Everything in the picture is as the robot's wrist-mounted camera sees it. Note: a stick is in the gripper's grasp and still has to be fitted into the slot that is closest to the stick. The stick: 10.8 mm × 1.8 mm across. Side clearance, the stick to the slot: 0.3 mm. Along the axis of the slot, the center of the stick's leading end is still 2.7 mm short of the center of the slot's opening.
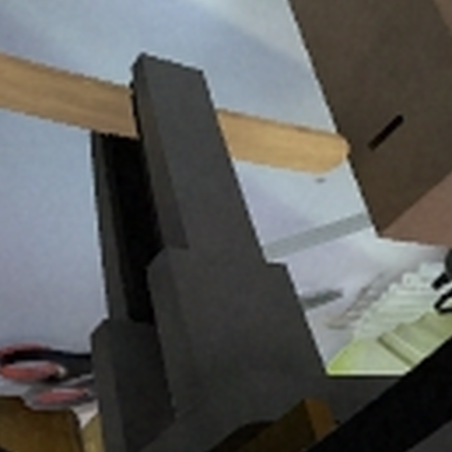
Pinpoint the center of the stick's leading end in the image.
(344, 157)
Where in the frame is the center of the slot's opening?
(385, 133)
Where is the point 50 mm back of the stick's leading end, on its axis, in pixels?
(140, 116)
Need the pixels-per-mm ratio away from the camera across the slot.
3.2
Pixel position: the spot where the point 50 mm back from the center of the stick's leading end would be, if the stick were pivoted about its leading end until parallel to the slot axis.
(148, 106)
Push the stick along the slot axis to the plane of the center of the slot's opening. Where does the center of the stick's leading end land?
(353, 159)
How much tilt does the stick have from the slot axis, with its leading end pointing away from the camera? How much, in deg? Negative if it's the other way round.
-3
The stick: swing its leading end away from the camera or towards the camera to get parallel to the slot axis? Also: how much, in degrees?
Away, 3°
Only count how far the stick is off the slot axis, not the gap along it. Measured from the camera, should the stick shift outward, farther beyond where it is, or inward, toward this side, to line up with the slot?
Inward
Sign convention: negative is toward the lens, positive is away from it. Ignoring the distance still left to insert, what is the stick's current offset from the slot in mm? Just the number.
8.0
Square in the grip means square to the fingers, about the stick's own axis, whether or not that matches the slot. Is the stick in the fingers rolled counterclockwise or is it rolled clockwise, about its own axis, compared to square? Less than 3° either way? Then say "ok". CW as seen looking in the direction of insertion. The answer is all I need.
Counterclockwise
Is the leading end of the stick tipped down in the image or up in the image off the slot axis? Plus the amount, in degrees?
Up, 3°
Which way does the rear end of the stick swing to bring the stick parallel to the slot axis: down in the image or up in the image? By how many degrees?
Up, 3°
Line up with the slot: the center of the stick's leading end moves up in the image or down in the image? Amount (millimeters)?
Up, 7.3 mm
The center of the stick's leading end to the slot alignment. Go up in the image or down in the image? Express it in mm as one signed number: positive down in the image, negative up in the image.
-7.3
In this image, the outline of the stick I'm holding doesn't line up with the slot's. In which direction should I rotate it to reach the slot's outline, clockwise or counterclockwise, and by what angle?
Clockwise, 11°.
